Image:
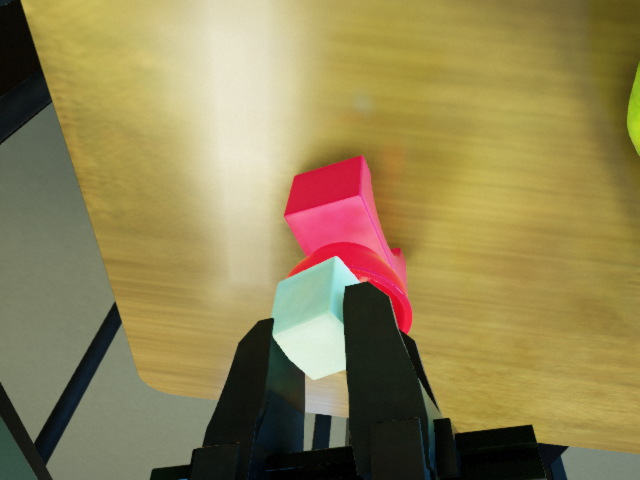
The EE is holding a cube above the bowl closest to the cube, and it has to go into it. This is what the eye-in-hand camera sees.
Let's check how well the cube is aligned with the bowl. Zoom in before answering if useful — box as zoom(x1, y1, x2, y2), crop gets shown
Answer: zoom(210, 140, 500, 430)
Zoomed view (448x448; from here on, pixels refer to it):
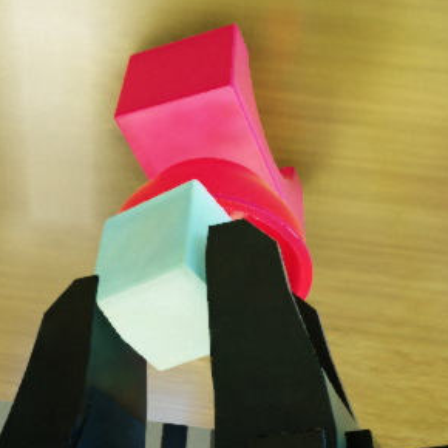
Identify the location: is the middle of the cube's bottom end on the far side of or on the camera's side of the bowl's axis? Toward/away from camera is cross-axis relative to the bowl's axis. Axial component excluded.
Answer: camera's side
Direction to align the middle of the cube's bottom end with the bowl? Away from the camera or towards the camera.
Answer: away
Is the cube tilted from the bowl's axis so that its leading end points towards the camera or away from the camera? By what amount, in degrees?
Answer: away, 1 deg
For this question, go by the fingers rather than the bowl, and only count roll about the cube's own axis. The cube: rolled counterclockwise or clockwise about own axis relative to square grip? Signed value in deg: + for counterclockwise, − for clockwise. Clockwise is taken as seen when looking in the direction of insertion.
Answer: +12
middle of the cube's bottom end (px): (181, 233)
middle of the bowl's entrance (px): (204, 275)
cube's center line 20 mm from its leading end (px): (173, 309)
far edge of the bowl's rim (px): (197, 332)
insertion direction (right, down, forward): [0.10, -0.65, 0.76]
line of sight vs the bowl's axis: 50 deg
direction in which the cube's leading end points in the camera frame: [0.09, -0.64, 0.76]
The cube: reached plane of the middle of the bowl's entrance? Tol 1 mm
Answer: yes
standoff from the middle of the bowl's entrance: 0.08 cm
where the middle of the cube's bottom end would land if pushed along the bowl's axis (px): (182, 230)
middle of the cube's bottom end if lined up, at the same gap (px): (203, 278)
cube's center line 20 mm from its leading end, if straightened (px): (172, 310)
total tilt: 1 deg
